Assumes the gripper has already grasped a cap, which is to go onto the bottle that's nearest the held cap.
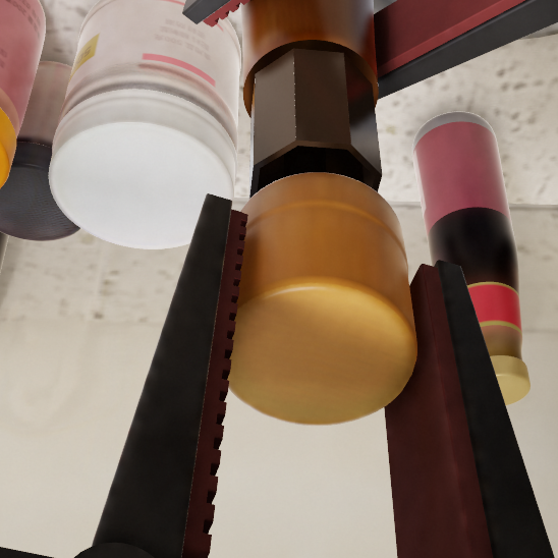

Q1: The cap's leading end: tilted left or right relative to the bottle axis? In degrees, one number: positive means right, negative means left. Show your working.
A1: Leading end at (317, 243)
30 mm back along its center line: (315, 352)
If it were straight, that would be at (322, 376)
The difference has a component of 5.8 px left
At about 5.91 px/mm, that's 5.8 / 5.91 = 1.0 mm
Its back end leans asin(1.0 / 30) = 2° that way, so its leading end points right
Answer: 2
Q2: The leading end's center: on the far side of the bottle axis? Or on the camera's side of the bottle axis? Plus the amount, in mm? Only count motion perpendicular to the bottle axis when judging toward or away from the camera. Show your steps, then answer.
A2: Leading end at (317, 243), bottle at (314, 190)
Gap along the axis ≈ 16.2 mm
Pushed straight on, it lands at (315, 183)
Its miss has a component of 6.9 px towards the camera
Scale that way ≈ 3.39 px/mm
Offset = 6.9 / 3.39 = 2.0 mm
Answer: Camera's side, 2.0 mm
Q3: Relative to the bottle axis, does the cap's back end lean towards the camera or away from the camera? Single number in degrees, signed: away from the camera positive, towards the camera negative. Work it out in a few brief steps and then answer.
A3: If it were straight, the cap would be seen about 50° from end-on
It's seen about 37° from end-on
Its back end leans 50 - 37 = 13° towards the camera, so its leading end points away from the camera
Answer: -13
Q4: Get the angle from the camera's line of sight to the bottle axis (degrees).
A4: 46°
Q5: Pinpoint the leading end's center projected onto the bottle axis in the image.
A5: (316, 250)
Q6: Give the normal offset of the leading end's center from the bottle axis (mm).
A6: 2.0 mm
